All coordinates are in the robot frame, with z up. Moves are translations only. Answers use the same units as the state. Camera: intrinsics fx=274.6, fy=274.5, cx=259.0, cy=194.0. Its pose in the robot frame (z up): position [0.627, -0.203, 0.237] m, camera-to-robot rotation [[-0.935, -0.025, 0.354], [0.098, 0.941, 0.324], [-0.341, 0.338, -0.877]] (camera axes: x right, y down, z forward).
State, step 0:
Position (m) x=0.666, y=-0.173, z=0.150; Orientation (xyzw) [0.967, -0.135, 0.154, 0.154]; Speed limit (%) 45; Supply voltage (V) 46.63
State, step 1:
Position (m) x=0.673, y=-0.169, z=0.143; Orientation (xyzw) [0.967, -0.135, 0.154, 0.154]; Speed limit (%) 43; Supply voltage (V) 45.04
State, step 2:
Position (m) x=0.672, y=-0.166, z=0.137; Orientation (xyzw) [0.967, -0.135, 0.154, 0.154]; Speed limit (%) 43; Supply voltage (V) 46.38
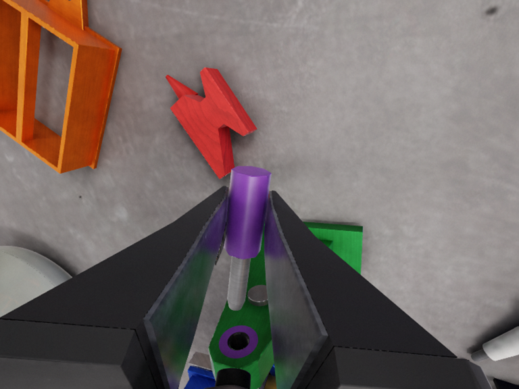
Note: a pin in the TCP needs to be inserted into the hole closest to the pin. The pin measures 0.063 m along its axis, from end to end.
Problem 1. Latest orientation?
[0.967, -0.135, 0.154, 0.154]
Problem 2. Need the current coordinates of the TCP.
x=0.672, y=-0.166, z=0.137
